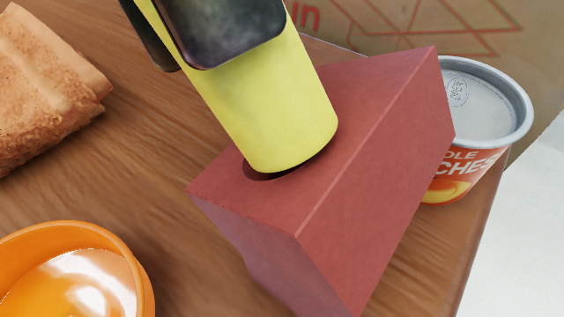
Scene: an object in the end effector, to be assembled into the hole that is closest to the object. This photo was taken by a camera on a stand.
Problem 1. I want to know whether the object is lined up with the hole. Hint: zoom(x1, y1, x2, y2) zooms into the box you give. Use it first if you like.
zoom(200, 40, 390, 230)
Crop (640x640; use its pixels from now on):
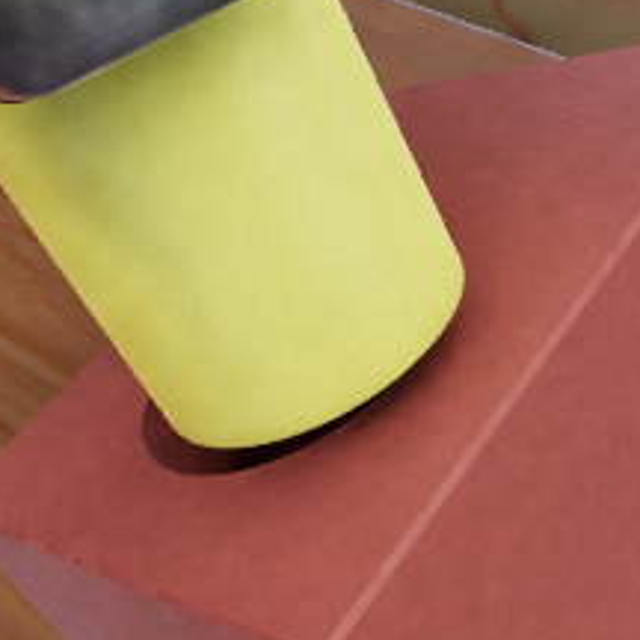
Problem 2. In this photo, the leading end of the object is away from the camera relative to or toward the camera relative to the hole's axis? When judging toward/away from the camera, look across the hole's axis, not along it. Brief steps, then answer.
Leading end at (310,335), hole at (280,357)
Gap along the axis ≈ 3.0 mm
Pushed straight in, it lands at (324,360)
Its miss has a component of 24.9 px toward the camera
Scale that way ≈ 5.19 px/mm
Offset = 24.9 / 5.19 = 4.8 mm
=> Toward
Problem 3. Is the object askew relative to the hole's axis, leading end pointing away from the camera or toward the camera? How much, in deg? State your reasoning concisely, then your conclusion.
If it were straight, the object would be seen about 62° from end-on
It's seen about 63° from end-on
Its back end leans 63 - 62 = 1° away from the camera, so its leading end points toward the camera
=> Toward, 1 deg
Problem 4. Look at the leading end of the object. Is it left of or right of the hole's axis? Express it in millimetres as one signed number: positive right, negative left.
+3.4
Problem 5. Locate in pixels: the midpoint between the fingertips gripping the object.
(41,57)
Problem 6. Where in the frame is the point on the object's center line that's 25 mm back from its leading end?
(166,89)
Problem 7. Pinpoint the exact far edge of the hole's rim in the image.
(247,298)
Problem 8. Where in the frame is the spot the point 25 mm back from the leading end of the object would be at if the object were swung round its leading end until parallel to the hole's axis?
(166,90)
